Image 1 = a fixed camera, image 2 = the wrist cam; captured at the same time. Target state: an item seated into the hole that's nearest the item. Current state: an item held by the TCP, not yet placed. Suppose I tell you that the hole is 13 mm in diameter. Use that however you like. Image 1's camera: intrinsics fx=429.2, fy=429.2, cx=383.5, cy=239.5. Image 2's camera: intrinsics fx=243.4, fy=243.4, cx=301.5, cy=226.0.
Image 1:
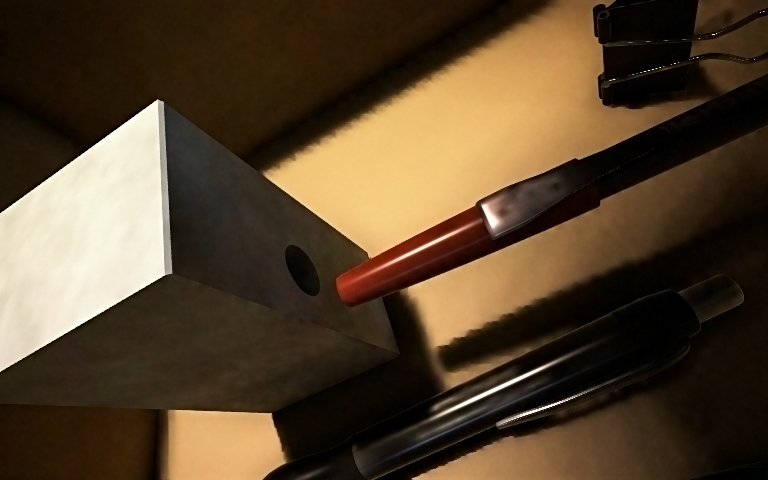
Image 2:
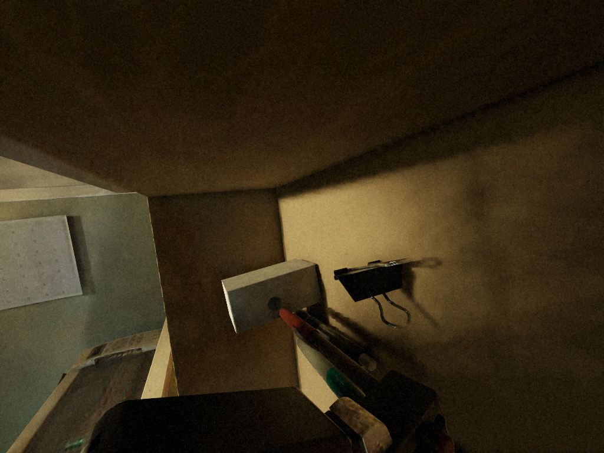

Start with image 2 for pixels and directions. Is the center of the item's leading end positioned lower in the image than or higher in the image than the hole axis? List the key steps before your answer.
Leading end at (283, 312), hole at (274, 304)
Gap along the axis ≈ 6.0 mm
Pushed straight in, it lands at (281, 310)
Its miss has a component of 7.0 px down in the image
Scale that way ≈ 1.11 px/mm
Offset = 7.0 / 1.11 = 6.3 mm
So: Lower

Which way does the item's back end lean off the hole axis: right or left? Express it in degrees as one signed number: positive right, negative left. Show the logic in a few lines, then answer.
Leading end at (283, 312)
50 mm back along its center line: (309, 334)
If it were straight, that would be at (306, 334)
The difference has a component of 3.5 px right
At about 1.32 px/mm, that's 3.5 / 1.32 = 2.7 mm
Its back end leans asin(2.7 / 50) = 3° that way, so its leading end points left
So: 3
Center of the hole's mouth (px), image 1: (303, 270)
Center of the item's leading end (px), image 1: (343, 293)
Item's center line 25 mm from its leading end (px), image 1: (445, 246)
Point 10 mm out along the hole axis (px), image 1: (340, 250)
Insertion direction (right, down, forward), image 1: [-0.86, 0.45, 0.24]
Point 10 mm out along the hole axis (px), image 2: (278, 307)
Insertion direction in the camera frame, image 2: [-0.39, 0.01, 0.92]
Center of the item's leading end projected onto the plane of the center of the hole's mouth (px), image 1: (321, 304)
